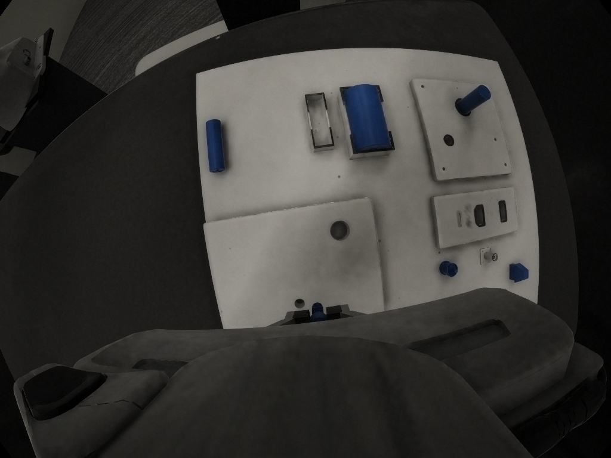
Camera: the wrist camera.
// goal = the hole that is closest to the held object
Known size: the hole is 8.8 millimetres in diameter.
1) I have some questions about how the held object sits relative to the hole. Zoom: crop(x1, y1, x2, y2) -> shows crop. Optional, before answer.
crop(260, 250, 360, 350)
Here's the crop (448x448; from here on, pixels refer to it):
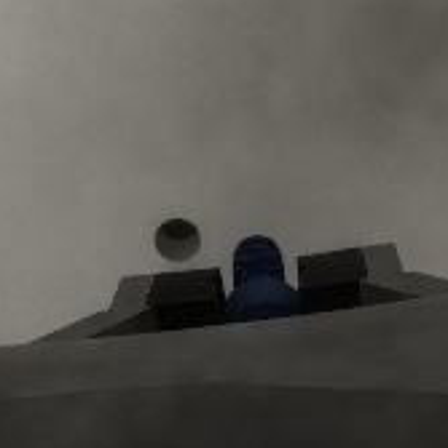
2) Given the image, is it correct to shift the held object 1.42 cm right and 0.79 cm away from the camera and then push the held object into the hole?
Not yet. That move goes the wrong way. Tilt the held object's rear end 6° towards the camera, pivoting on its leading end. Move the held object 1.42 cm left and 0.79 cm away from the camera. Then slide it straight in.
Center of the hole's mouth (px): (177, 240)
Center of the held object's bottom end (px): (257, 257)
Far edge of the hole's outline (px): (178, 261)
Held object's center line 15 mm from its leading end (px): (262, 297)
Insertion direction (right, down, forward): [0.00, -0.02, 1.00]
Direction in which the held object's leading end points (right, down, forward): [-0.01, -0.13, 0.99]
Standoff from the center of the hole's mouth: 3.45 cm
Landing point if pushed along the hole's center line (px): (249, 200)
